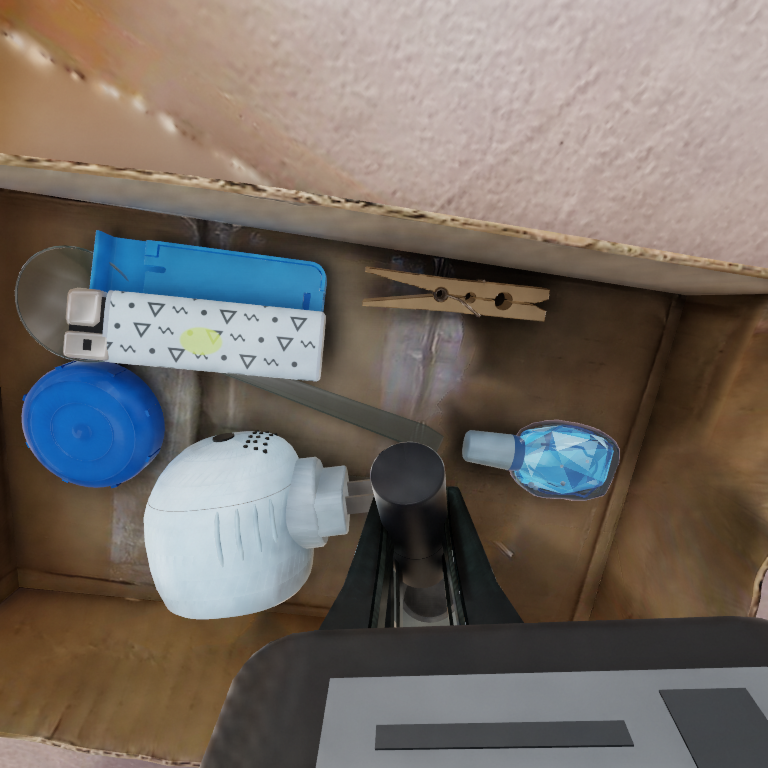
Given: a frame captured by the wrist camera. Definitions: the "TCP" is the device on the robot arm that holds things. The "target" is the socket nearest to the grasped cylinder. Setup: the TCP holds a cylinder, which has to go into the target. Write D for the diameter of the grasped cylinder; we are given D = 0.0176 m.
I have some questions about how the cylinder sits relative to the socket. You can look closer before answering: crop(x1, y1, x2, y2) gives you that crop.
crop(310, 460, 550, 700)
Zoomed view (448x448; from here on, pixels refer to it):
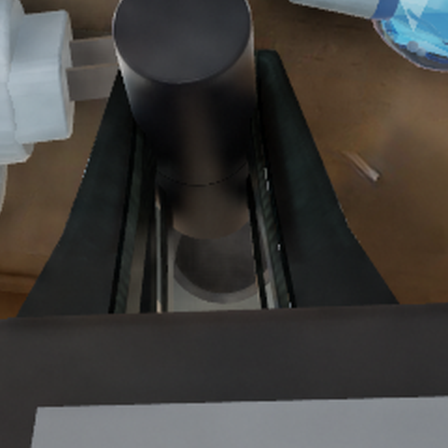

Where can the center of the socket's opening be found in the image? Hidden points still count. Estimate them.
[221, 238]

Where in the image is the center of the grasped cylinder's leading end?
[207, 186]

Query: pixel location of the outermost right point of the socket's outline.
[273, 232]

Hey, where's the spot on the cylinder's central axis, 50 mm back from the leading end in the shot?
[181, 24]

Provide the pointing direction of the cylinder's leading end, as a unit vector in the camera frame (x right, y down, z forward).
[0.12, 0.68, 0.73]

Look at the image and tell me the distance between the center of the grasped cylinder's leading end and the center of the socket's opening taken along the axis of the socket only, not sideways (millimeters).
18.2 mm

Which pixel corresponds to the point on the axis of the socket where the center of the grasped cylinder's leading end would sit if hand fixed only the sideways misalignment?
[216, 197]

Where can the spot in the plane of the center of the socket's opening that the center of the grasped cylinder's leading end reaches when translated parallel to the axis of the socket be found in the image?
[213, 228]

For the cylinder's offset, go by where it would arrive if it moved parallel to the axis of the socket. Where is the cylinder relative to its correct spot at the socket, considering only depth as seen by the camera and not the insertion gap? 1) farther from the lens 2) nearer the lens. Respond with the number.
1

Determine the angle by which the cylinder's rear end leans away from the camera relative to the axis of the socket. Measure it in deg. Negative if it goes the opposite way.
-1

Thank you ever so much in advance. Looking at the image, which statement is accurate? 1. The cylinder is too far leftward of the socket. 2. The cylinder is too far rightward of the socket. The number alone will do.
1
